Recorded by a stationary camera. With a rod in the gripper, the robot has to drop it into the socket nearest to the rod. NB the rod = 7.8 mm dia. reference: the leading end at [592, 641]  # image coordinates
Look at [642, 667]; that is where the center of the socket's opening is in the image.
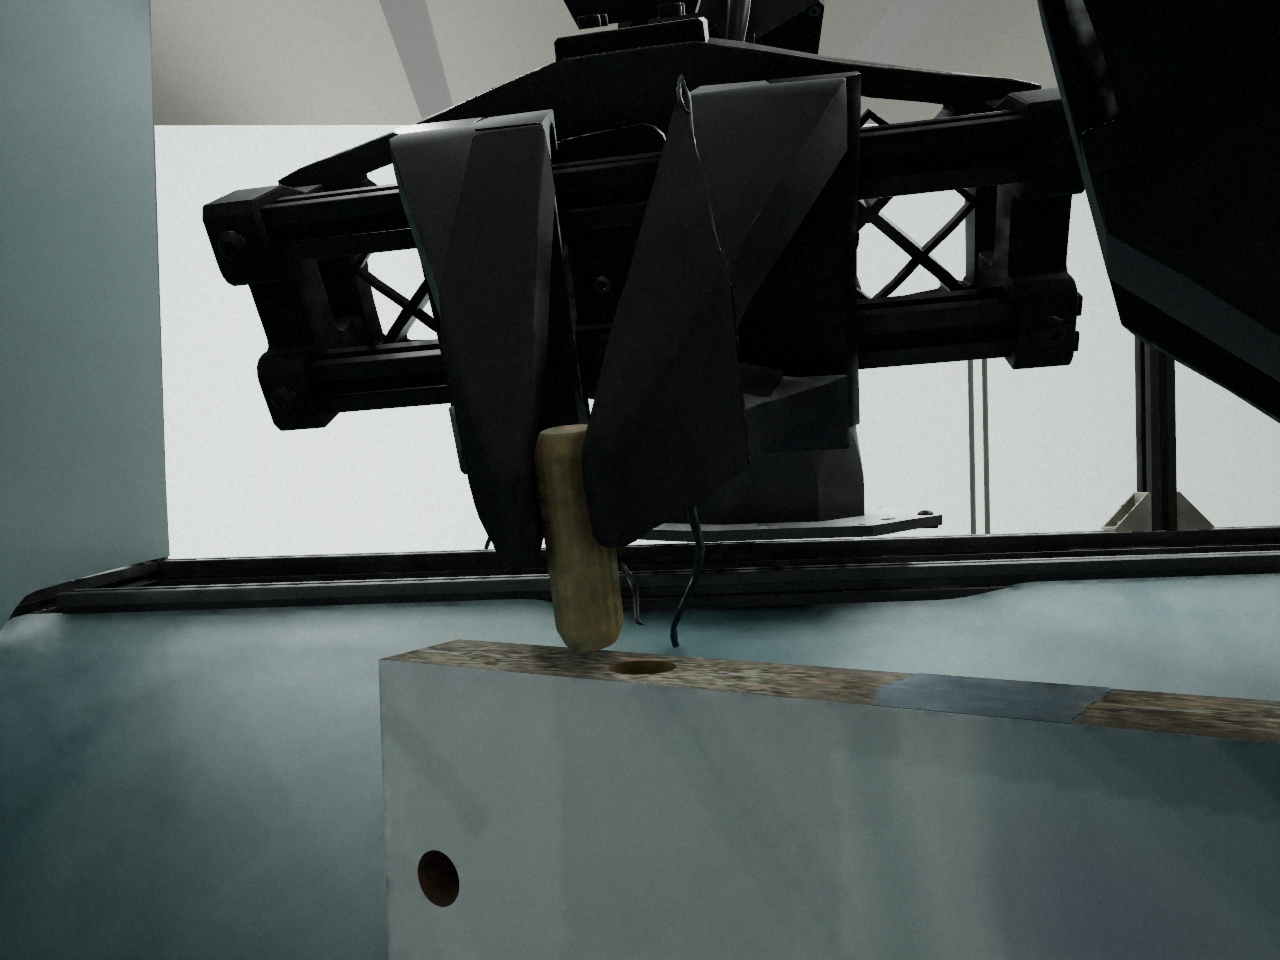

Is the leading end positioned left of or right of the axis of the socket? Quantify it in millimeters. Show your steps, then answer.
Leading end at [592, 641], socket at [642, 667]
Gap along the axis ≈ 3.8 mm
Pushed straight in, it lands at [592, 674]
Its miss has a component of 49.7 px left
Scale that way ≈ 8.61 px/mm
Offset = 49.7 / 8.61 = 5.8 mm
Answer: left, 5.8 mm
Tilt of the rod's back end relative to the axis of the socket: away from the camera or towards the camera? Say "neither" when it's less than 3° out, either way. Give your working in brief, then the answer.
If it were straight, the rod would be seen about 79° from end-on
It's seen about 69° from end-on
Its back end leans 79 - 69 = 10° towards the camera, so its leading end points away from the camera
Answer: towards
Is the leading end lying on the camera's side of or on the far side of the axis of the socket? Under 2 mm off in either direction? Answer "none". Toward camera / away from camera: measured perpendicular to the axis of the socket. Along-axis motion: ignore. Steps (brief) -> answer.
Leading end at [592, 641], socket at [642, 667]
Gap along the axis ≈ 3.8 mm
Pushed straight in, it lands at [592, 674]
Its miss has a component of 5.2 px towards the camera
Scale that way ≈ 1.89 px/mm
Offset = 5.2 / 1.89 = 2.8 mm
Answer: camera's side
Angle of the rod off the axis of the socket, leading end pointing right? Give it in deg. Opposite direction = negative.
+5
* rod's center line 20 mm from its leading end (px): [571, 471]
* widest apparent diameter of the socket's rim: 69 px
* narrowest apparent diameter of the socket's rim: 15 px
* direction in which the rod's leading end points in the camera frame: [0.10, 0.97, 0.21]
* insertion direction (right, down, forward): [0.02, 1.00, 0.02]
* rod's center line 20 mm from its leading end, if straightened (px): [587, 467]
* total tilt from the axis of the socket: 12°
